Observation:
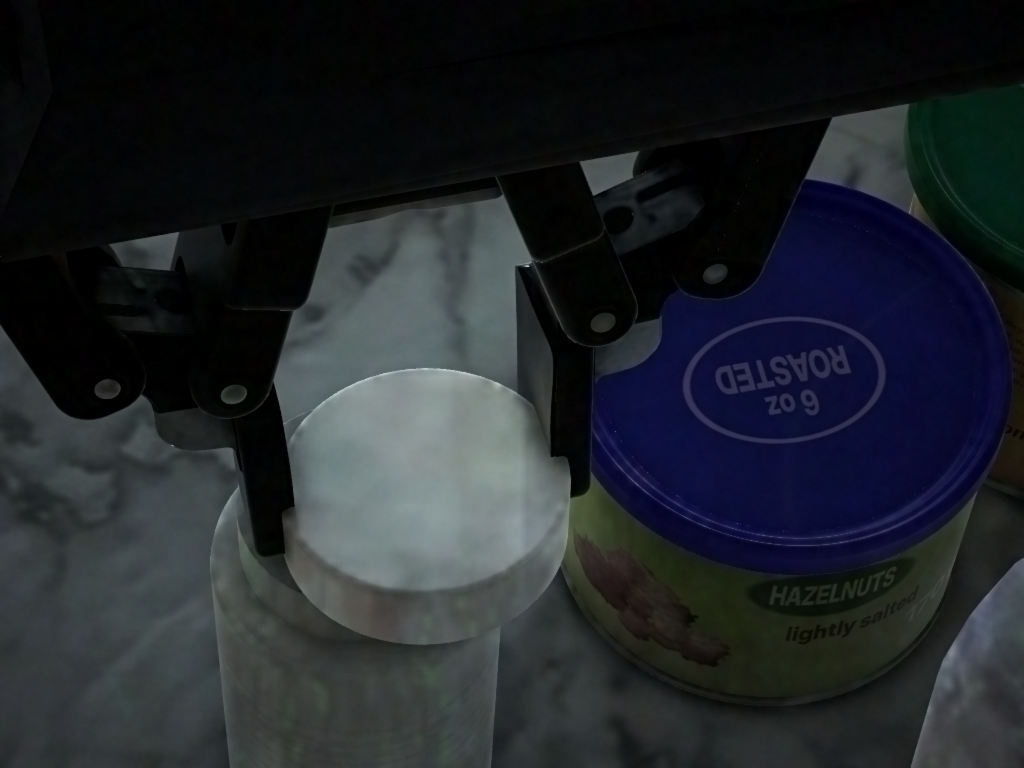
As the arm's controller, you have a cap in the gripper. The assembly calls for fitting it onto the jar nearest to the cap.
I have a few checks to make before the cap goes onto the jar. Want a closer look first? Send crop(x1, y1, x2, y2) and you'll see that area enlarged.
crop(10, 158, 620, 768)
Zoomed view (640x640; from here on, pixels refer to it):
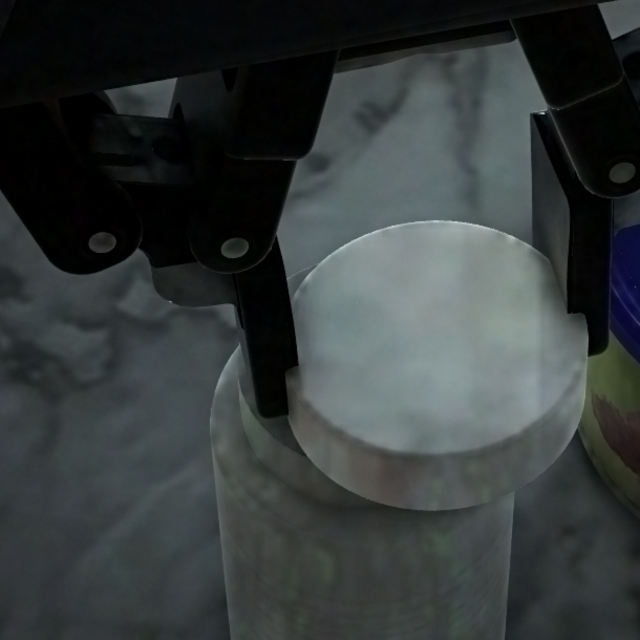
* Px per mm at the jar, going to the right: 6.2
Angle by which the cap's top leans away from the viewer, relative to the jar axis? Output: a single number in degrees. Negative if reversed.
+4
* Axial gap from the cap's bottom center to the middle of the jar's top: 6.6 mm
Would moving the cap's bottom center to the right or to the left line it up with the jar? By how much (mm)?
Left, 11.4 mm
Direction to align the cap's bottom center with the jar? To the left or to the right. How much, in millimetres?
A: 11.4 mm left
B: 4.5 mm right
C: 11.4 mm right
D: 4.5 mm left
A
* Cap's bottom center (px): (435, 387)
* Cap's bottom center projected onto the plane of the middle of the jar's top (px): (434, 409)
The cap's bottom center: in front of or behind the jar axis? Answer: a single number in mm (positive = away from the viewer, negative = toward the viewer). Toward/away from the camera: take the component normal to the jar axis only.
-9.6
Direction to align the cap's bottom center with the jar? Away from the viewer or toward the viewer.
Away
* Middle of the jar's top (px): (364, 359)
